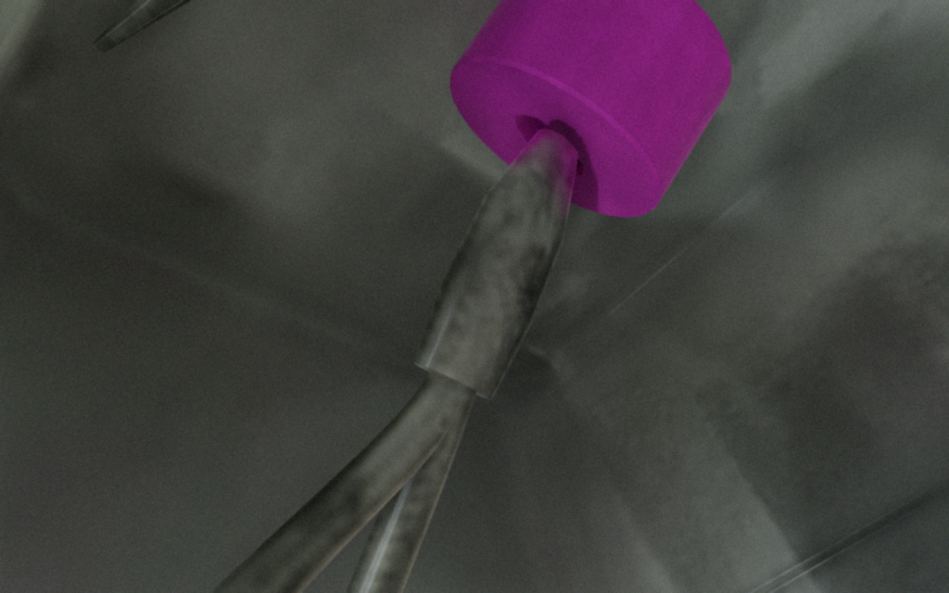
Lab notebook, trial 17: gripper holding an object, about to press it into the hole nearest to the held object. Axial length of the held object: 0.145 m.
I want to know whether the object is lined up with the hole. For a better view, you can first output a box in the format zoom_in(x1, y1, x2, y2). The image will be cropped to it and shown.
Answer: zoom_in(140, 0, 710, 570)
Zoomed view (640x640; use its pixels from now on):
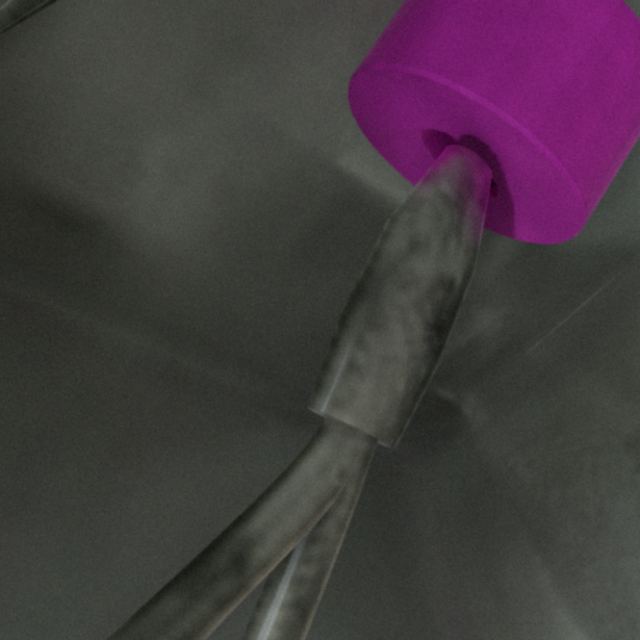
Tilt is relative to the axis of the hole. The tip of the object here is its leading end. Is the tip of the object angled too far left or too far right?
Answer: Too far left
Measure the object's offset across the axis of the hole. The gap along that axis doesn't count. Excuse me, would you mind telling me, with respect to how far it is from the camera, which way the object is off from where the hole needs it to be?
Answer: Too near the camera
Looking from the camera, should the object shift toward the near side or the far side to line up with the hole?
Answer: Far side
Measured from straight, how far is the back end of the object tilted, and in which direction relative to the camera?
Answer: 3°, toward the camera
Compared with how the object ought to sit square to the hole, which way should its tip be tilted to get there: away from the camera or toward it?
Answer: Toward it
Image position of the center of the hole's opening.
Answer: (460, 164)
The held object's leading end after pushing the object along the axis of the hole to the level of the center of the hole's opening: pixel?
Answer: (482, 142)
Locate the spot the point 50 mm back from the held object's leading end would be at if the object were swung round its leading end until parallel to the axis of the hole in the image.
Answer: (230, 525)
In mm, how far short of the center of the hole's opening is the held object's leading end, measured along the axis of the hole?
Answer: 2.9 mm
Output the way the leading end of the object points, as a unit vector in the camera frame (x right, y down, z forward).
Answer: [0.40, -0.90, 0.19]
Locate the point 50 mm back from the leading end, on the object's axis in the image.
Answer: (293, 563)
